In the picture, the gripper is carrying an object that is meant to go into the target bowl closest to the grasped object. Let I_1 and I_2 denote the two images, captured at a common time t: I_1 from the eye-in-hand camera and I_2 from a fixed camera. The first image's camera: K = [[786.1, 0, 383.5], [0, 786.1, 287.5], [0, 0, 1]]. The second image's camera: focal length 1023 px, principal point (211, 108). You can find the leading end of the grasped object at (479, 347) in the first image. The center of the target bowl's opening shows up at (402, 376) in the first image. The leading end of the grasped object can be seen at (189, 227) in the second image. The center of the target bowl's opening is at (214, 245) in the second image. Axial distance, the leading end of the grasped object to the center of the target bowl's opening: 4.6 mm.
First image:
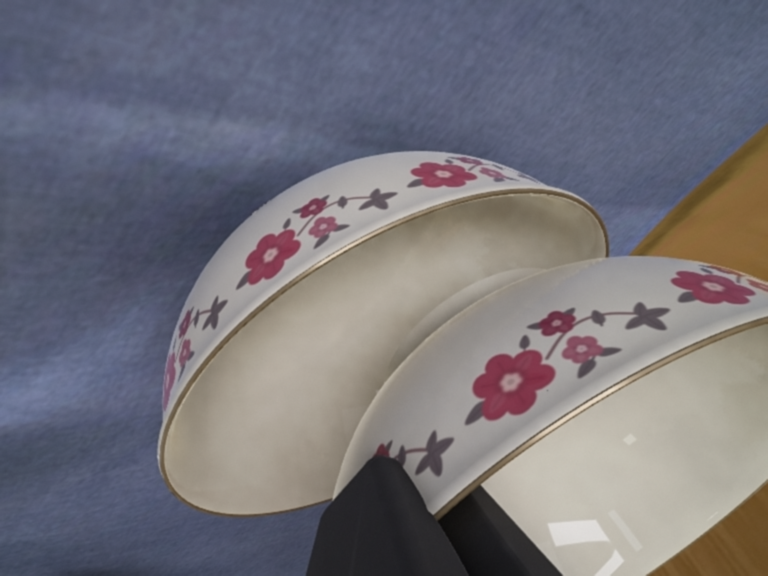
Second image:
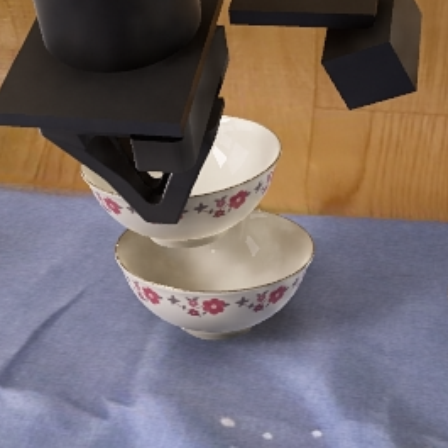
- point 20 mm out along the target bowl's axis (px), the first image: (458, 467)
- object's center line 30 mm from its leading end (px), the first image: (577, 485)
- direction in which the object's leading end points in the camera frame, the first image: [-0.44, -0.67, 0.60]
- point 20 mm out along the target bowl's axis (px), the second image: (214, 204)
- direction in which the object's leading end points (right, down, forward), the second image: [0.09, 0.93, 0.36]
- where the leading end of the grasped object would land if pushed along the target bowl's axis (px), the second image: (189, 236)
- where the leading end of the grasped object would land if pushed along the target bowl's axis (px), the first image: (466, 328)
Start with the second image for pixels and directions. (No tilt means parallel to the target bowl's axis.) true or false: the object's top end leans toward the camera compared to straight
true
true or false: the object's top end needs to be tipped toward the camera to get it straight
false
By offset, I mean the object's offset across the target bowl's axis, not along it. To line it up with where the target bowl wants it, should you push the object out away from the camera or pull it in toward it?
Pull in
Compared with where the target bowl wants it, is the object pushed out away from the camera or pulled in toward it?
Pushed out
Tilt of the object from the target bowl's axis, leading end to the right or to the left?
right
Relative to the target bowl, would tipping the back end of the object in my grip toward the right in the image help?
Yes
